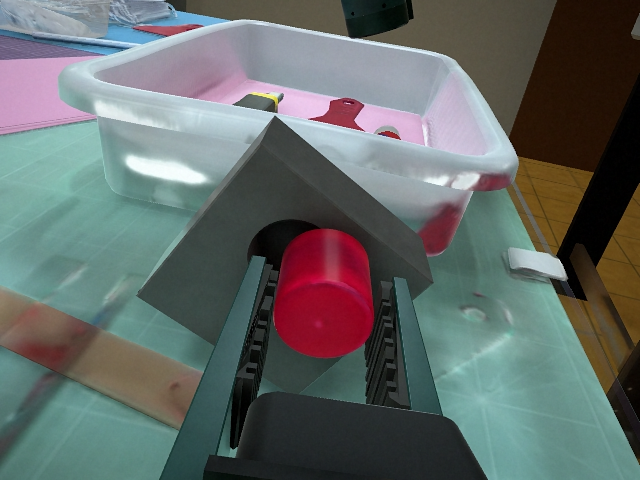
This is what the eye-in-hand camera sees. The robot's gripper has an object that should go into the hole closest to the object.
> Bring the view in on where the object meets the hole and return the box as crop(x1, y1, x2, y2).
crop(170, 120, 460, 410)
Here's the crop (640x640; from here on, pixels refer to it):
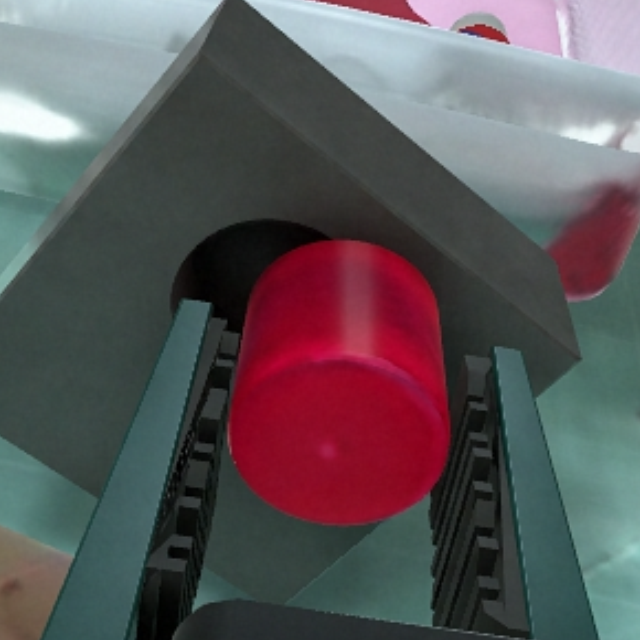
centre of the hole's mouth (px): (270, 308)
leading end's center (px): (342, 319)
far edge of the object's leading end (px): (329, 393)
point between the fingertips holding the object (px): (337, 402)
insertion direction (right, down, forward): [0.06, -0.48, 0.87]
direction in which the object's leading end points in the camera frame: [0.05, -0.54, 0.84]
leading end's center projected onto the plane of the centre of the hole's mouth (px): (342, 313)
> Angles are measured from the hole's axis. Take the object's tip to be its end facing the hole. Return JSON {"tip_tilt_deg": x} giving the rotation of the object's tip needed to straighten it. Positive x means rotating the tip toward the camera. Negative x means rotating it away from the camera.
{"tip_tilt_deg": -3}
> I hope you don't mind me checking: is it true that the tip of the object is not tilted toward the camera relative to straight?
No
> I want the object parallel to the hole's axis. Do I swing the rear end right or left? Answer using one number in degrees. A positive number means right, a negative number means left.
-1
